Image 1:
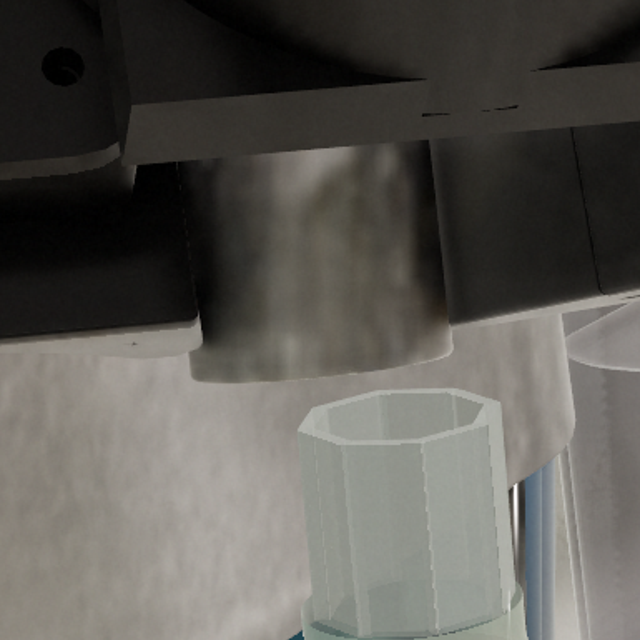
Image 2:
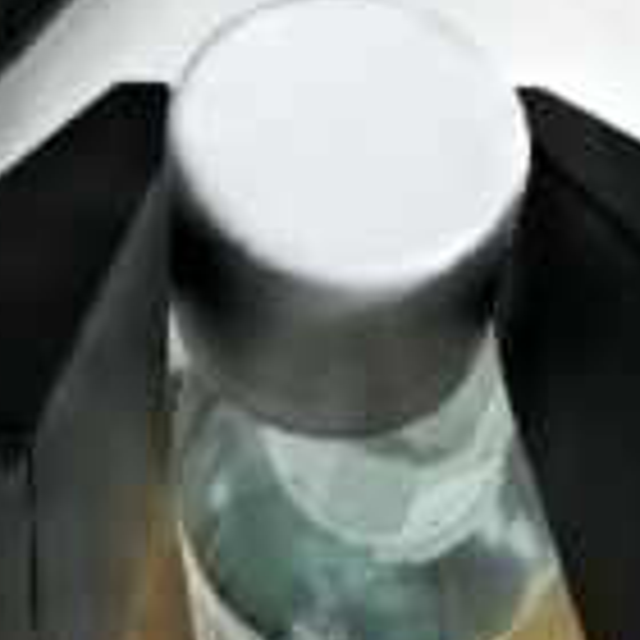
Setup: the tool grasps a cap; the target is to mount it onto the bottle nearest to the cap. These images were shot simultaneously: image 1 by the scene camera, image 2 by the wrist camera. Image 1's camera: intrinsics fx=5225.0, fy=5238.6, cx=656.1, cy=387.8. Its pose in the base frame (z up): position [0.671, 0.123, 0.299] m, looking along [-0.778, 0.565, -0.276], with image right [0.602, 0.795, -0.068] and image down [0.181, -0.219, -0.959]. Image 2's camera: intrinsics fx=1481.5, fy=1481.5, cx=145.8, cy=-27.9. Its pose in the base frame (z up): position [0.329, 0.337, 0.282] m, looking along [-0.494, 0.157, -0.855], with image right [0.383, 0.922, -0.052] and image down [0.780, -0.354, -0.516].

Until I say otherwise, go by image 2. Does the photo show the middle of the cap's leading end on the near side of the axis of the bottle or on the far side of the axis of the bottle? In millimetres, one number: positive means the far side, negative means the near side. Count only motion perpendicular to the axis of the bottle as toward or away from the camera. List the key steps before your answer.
Image 2: bottom at (328, 291), bottle at (406, 365)
Image 1: bottom at (322, 366), bottle at (399, 416)
Let g be the gap along the axis, d the offset away from image 2's camera, and s the offset to the right in image 2
s ≈ -6.6 mm
In image 2 it looks 2.9 mm out along the axis: 0.3 g + 0.95 d + 0.09 s = 2.9
In image 1 it looks 4.9 mm out along the axis: 0.96 g + 0.28 d - 0.03 s = 4.9
Solving: g = 4.2 mm, d = 2.3 mm
Answer: 2.3
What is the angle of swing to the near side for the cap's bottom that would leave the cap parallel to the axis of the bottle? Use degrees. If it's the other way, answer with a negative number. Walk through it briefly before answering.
If it were straight, the cap would be seen about 19° from end-on
It's seen about 30° from end-on
Its tail end leans 30 - 19 = 11° to the far side, so its bottom points to the near side
Answer: -11
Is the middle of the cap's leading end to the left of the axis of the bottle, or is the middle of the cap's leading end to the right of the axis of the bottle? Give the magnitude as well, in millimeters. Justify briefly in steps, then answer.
Bottom at (328, 291), bottle at (406, 365)
Gap along the axis ≈ 4.2 mm
Pushed straight on, it lands at (325, 309)
Its miss has a component of 91.7 px left
Scale that way ≈ 13.79 px/mm
Offset = 91.7 / 13.79 = 6.6 mm
Answer: left, 6.6 mm
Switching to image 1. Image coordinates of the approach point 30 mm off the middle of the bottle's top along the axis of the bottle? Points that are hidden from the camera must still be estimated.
(370, 78)
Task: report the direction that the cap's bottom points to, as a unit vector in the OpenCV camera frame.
[0.10, 0.99, 0.10]
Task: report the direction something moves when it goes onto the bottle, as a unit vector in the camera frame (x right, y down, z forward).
[0.07, 0.96, 0.28]
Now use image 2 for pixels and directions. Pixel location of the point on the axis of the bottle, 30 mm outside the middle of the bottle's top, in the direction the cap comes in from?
(458, 210)
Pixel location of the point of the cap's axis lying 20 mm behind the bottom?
(346, 130)
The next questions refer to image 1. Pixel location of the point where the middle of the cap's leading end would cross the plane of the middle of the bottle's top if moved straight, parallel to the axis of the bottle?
(326, 412)
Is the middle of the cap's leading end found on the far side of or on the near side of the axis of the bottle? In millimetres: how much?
far side, 3.2 mm
